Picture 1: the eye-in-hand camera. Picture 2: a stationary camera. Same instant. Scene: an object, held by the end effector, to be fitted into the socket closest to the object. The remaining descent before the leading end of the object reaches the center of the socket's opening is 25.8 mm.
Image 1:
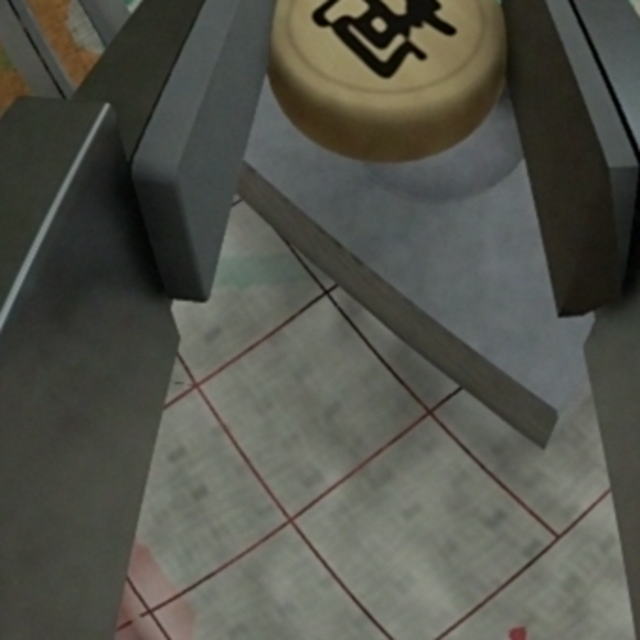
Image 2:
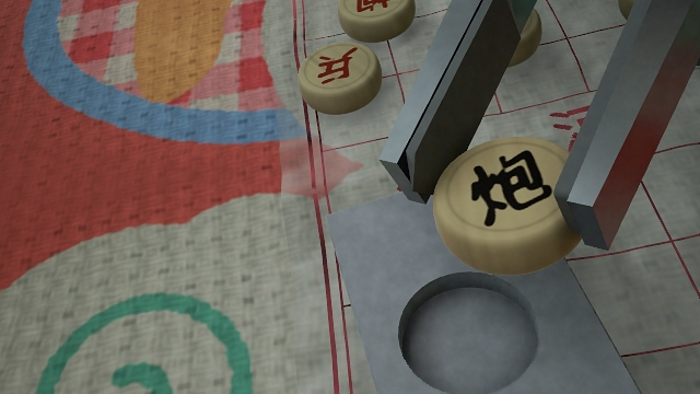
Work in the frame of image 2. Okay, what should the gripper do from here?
Swing the object's top 7° to the right and 5° toward the viewer, pivoting on its lower end. Move the object 10.8 mm to the left and 8.1 mm toward the viewer. Then slide it straight in.
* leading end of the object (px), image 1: (386, 79)
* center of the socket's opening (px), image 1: (442, 122)
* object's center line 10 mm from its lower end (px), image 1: (387, 21)
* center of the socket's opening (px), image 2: (467, 330)
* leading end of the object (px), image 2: (514, 223)
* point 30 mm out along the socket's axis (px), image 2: (457, 248)
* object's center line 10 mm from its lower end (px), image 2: (507, 187)
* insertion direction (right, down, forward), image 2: [0.18, 0.64, 0.75]
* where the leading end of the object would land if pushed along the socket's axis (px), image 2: (516, 295)
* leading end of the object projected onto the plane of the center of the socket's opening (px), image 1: (408, 188)
